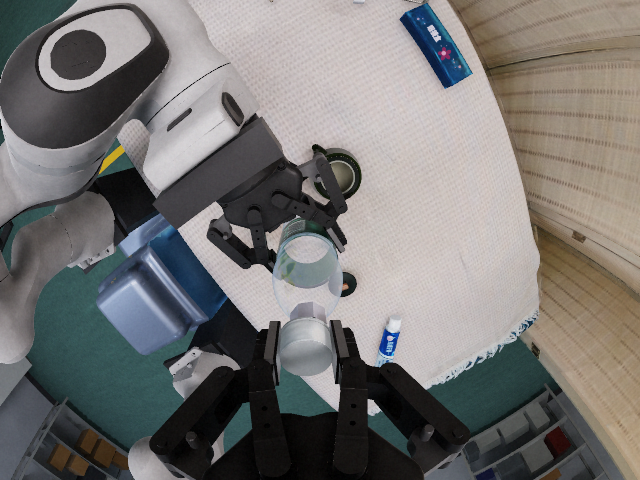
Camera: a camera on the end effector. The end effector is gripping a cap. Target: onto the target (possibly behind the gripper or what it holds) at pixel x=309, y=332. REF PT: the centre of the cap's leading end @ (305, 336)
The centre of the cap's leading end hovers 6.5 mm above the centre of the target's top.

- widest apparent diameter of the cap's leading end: 52 px
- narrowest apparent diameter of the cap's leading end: 38 px
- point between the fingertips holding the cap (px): (305, 337)
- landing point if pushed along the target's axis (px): (305, 330)
